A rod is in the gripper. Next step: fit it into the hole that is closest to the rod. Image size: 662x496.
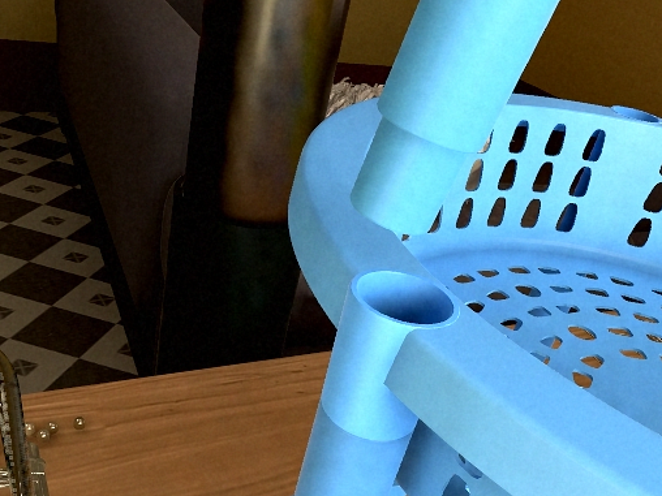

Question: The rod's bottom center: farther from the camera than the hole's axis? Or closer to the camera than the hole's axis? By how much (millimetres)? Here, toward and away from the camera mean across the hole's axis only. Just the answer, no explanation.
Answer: Farther, 7 mm
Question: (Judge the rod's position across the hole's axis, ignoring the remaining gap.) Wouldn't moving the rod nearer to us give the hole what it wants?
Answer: Yes
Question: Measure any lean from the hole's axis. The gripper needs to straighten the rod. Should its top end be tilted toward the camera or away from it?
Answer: toward
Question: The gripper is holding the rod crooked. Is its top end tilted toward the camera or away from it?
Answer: away
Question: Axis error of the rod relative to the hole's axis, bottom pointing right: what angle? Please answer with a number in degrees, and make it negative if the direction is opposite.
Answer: -8
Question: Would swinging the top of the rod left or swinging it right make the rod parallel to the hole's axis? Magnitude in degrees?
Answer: Left, 8°
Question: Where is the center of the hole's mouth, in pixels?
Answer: x=405, y=296
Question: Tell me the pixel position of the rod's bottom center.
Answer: x=388, y=214
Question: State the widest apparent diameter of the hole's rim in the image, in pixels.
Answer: 98 px
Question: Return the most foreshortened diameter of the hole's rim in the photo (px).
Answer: 45 px
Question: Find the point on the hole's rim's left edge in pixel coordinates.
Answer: x=358, y=282
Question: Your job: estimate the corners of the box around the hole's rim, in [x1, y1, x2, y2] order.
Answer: [357, 271, 452, 323]
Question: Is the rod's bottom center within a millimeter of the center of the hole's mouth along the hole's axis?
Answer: No
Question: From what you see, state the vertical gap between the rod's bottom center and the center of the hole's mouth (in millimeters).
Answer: 13 mm
